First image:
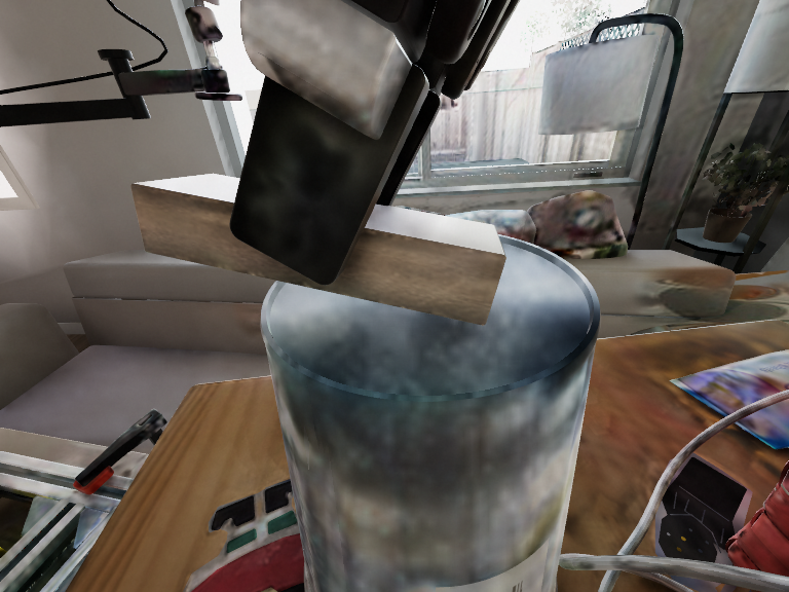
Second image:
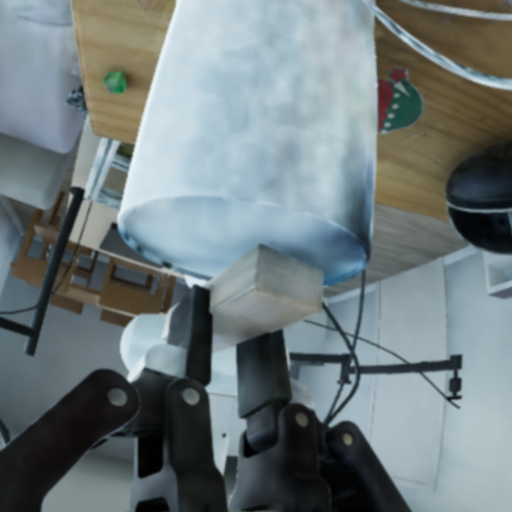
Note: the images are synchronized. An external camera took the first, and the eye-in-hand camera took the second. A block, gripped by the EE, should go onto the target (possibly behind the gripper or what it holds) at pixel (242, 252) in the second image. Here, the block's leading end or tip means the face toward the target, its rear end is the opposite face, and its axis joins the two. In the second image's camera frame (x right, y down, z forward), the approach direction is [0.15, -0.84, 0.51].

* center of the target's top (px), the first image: [422, 286]
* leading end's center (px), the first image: [326, 267]
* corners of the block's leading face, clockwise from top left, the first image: [143, 252], [218, 226], [479, 279], [485, 327]
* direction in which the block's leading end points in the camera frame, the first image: [-0.14, 0.88, 0.45]
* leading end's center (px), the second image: [232, 295]
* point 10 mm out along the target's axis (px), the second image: [237, 281]
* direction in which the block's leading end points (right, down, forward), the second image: [0.16, -0.71, 0.68]
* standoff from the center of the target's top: 9.5 mm
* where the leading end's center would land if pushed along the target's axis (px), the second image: [235, 271]
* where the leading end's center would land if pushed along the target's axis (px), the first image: [332, 301]
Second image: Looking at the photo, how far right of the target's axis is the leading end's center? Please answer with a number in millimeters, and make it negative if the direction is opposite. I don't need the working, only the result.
-1.1
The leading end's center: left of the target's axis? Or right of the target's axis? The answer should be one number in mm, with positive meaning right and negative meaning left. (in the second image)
-1.1
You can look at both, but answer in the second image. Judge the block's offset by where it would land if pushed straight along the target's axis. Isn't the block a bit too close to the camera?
No
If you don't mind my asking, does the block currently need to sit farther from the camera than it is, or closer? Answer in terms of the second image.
closer
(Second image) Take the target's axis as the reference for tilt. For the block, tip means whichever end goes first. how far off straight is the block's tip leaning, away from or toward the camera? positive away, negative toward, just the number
+12°
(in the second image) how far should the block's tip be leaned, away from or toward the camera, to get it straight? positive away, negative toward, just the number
-12°
